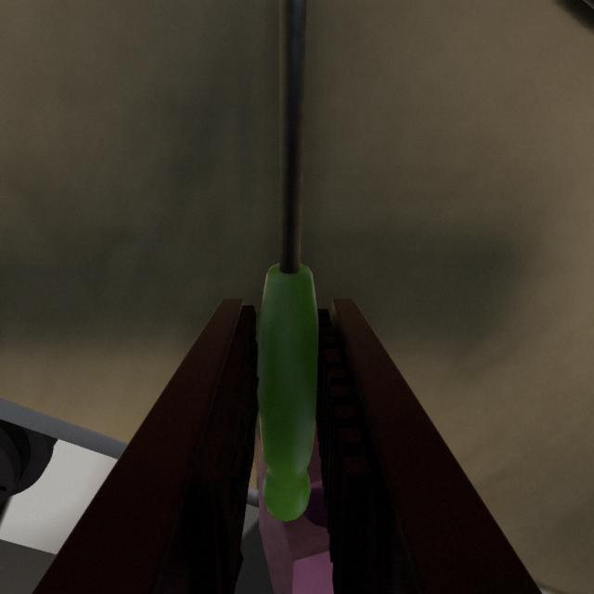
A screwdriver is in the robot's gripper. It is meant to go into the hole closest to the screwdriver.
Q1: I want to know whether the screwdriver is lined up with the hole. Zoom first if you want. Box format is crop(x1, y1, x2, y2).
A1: crop(140, 324, 410, 594)
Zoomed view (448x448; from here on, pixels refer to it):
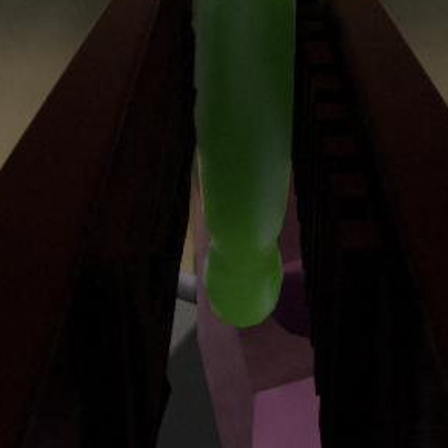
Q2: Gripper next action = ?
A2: Shift the screwdriver 9.0 mm right and 8.1 mm away from the camera. Then guide it straight in.
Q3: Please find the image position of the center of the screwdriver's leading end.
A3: (242, 297)
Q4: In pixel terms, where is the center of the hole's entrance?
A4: (308, 296)
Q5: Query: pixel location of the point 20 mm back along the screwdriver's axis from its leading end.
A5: (244, 188)
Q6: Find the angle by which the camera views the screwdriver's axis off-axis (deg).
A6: 34.8
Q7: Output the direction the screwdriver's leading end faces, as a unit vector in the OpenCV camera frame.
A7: [-0.02, 0.88, 0.48]
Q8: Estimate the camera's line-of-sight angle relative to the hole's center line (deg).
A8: 34.9
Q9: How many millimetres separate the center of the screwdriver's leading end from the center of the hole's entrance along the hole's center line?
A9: 10.0 mm
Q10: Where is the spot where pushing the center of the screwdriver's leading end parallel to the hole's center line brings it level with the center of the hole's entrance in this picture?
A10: (241, 343)
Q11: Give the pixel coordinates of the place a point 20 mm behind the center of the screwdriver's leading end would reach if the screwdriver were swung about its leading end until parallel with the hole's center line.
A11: (246, 189)
